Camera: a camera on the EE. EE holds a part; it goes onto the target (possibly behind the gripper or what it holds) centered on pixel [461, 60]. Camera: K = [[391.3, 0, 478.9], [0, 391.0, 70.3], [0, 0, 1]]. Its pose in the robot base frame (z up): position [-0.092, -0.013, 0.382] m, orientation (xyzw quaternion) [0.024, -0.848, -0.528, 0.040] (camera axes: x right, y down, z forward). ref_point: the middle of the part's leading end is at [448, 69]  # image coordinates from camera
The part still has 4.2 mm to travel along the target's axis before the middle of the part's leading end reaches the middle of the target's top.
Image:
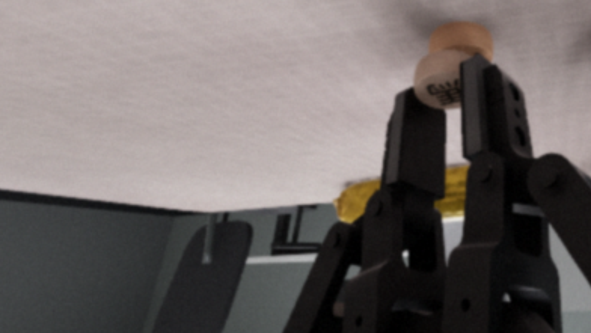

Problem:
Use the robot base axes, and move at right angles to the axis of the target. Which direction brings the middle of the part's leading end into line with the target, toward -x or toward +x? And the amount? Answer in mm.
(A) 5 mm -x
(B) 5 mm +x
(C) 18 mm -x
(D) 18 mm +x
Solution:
A
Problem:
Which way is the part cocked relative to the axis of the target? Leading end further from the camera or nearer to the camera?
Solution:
Further
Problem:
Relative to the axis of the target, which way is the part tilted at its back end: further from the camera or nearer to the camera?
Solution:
Nearer
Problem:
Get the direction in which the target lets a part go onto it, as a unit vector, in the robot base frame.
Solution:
[0.00, 0.00, -1.00]
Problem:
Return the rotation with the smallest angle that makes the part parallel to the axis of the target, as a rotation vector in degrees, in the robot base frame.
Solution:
[-12, -1, 0]
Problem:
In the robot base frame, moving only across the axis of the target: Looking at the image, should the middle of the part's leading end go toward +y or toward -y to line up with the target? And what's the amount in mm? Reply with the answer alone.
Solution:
0 mm
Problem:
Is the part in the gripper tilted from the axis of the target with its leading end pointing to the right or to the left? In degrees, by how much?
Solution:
Right, 0.3°
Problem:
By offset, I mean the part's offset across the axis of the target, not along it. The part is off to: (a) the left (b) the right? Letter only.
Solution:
a
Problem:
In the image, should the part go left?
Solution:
No
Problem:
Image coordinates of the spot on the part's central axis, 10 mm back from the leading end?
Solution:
[448, 91]
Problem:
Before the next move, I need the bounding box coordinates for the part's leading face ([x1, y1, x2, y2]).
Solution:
[415, 48, 480, 88]
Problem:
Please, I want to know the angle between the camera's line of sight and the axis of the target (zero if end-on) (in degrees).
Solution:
62.4°
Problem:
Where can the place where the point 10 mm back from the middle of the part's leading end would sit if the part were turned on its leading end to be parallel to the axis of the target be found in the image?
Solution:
[448, 94]
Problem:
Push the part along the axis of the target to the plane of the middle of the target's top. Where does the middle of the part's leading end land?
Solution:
[448, 60]
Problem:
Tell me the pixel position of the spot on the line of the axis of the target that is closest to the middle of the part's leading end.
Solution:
[461, 70]
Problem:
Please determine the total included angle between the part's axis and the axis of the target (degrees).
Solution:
11.8°
